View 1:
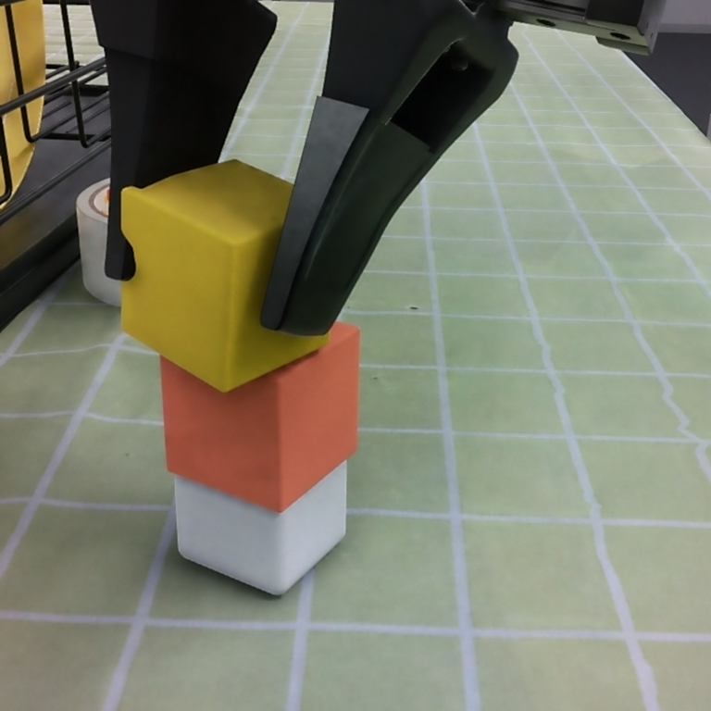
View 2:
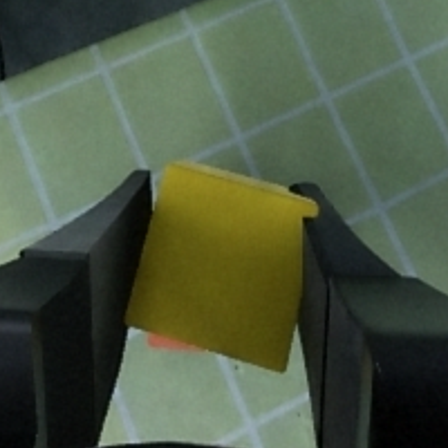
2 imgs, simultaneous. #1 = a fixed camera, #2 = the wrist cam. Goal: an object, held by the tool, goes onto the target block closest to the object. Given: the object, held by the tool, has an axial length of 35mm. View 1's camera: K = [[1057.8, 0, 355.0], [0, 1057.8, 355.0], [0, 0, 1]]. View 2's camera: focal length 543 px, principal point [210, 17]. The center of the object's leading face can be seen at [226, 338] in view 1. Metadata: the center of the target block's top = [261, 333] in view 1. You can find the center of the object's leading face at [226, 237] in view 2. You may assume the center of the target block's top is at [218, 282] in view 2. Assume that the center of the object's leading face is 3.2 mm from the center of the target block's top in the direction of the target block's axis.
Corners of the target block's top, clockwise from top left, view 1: [156, 342], [246, 294], [362, 325], [279, 380]
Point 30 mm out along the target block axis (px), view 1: [259, 213]
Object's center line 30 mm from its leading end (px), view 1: [232, 217]
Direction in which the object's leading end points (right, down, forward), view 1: [-0.11, 0.86, 0.50]
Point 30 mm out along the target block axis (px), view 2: [228, 321]
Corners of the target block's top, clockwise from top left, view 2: [161, 208], [285, 219], [277, 359], [146, 349]
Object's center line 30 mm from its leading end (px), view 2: [223, 259]
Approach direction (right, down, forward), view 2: [-0.06, 0.20, 0.98]
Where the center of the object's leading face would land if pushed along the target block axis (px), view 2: [225, 235]
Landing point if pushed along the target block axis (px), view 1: [226, 351]
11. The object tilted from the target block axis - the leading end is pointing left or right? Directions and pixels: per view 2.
Right
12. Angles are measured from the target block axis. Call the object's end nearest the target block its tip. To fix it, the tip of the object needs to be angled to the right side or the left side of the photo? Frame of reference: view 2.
It needs to be angled to the left side.
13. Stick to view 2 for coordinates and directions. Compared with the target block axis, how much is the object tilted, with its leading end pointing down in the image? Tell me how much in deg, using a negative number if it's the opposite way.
2
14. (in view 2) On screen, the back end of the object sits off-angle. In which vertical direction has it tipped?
Up
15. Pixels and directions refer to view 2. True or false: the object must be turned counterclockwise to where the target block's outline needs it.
True
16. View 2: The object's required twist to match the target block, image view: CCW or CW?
CCW
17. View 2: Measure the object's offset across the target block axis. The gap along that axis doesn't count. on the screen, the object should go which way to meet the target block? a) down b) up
a
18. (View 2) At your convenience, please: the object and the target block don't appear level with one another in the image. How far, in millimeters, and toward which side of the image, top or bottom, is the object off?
Toward the top, 12.2 mm
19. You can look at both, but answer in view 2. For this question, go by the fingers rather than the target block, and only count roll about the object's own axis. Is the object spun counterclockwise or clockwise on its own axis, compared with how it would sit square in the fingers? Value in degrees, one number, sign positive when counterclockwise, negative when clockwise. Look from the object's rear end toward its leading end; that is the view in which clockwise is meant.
-12
